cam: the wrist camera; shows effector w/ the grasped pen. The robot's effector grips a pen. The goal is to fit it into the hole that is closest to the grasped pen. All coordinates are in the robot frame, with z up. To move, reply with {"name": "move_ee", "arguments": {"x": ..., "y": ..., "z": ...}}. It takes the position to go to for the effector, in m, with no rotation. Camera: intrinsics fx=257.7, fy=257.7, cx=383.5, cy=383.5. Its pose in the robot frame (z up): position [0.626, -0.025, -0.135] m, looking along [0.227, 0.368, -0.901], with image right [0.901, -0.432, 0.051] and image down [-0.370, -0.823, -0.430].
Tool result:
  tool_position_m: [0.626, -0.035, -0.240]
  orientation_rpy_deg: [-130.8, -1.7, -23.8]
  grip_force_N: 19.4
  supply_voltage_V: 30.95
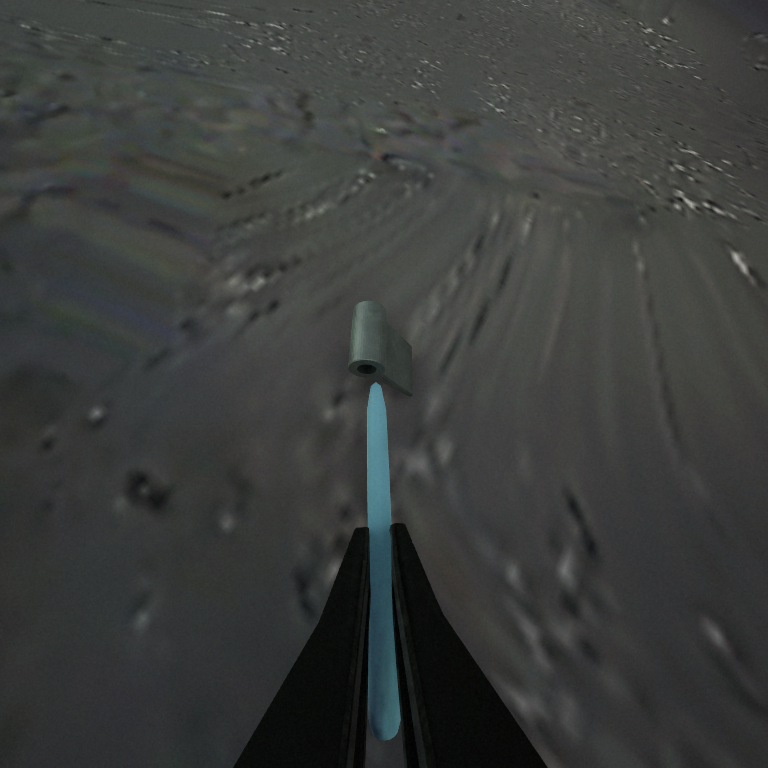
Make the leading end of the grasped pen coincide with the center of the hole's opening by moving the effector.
{"name": "move_ee", "arguments": {"x": 0.625, "y": -0.028, "z": -0.239}}
